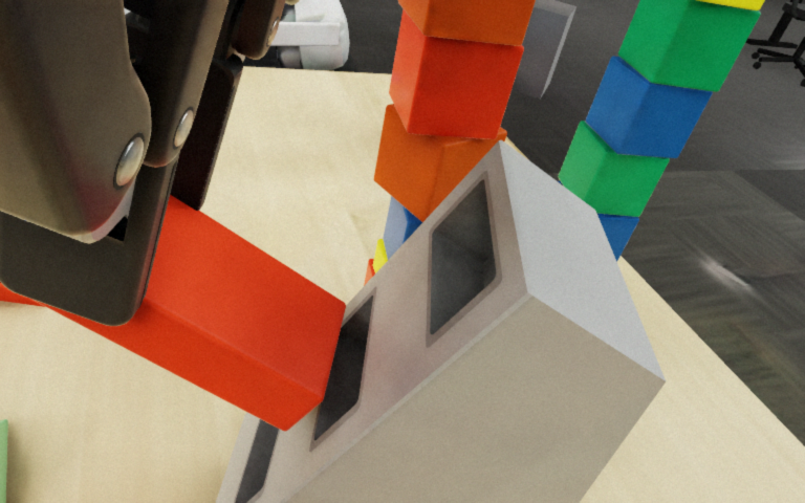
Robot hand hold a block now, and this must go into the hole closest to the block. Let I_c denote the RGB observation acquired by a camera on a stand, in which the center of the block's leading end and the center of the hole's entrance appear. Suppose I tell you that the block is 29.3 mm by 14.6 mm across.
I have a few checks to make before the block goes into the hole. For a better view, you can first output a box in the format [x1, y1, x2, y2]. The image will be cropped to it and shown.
[150, 163, 490, 503]
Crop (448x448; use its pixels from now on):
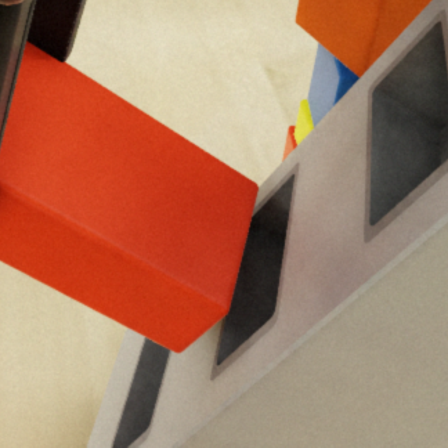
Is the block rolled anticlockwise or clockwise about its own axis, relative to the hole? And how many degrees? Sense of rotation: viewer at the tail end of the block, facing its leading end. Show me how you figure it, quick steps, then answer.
Across its leading end, its midline runs from (204, 337) to (239, 205)
Matched to the hole, that would run from (204, 336) to (238, 206)
So it's rolled about 0°
Answer: 0 deg
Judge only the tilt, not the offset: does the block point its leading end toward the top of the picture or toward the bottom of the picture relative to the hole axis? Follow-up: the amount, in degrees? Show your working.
Leading end at (223, 265)
30 mm back along its center line: (64, 172)
If it were straight, that would be at (58, 181)
The difference has a component of 10.3 px toward the top of the picture
At about 6.63 px/mm, that's 10.3 / 6.63 = 1.6 mm
Its tail end leans asin(1.6 / 30) = 3° that way, so its leading end points toward the bottom of the picture
Answer: Down, 3 deg
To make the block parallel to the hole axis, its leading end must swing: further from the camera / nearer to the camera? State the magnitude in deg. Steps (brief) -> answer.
If it were straight, the block would be seen about 73° from end-on
It's seen about 72° from end-on
Its tail end leans 73 - 72 = 1° nearer to the camera, so its leading end points further from the camera
Answer: Nearer, 1 deg
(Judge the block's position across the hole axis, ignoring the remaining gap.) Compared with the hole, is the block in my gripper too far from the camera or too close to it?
It's too far from the camera.
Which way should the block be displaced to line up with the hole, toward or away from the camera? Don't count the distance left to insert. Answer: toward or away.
toward
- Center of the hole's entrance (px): (258, 263)
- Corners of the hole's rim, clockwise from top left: (295, 171), (274, 315), (215, 368), (245, 224)
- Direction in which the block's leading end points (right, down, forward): [0.78, 0.54, 0.32]
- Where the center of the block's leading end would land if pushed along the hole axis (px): (244, 276)
